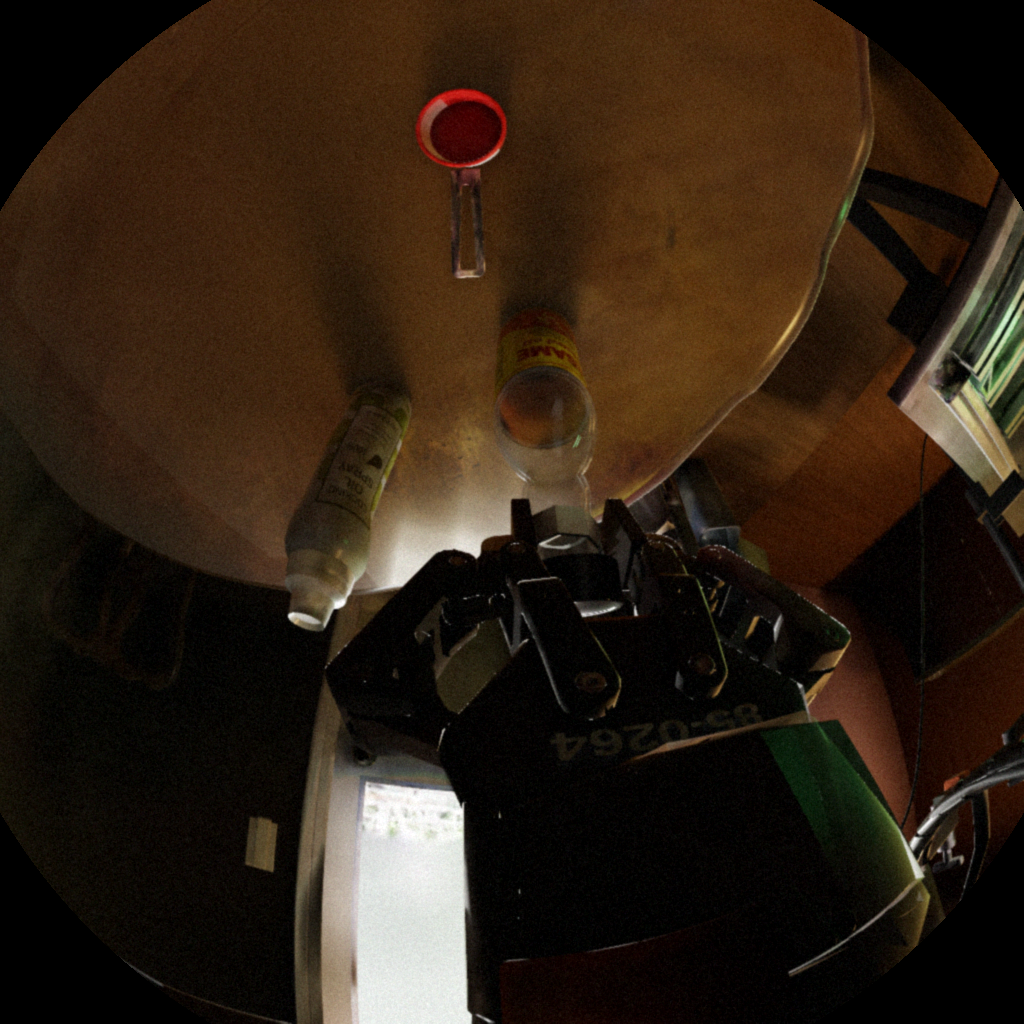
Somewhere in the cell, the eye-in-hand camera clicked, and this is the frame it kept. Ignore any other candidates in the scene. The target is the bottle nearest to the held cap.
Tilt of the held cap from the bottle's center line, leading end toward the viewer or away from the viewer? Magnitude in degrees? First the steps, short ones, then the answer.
If it were straight, the held cap would be seen about 56° from end-on
It's seen about 74° from end-on
Its tail end leans 74 - 56 = 18° away from the viewer, so its leading end points toward the viewer
=> toward, 18°

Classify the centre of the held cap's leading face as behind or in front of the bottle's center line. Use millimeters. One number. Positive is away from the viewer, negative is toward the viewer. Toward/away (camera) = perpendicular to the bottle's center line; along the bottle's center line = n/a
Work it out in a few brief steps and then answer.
Leading end at [572, 566], bottle at [564, 556]
Gap along the axis ≈ 5.4 mm
Pushed straight on, it lands at [571, 555]
Its miss has a component of 0.1 px toward the viewer
Scale that way ≈ 1.5 px/mm
Offset = 0.1 / 1.5 = 0.1 mm
=> -0.1

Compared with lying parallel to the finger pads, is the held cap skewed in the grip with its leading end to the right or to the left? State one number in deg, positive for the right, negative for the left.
-1

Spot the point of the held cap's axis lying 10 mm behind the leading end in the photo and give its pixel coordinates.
[574, 592]

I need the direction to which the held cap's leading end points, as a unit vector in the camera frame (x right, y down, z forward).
[-0.04, -0.91, 0.41]

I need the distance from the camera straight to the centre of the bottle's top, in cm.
16.0 cm

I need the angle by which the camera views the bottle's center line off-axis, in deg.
54°
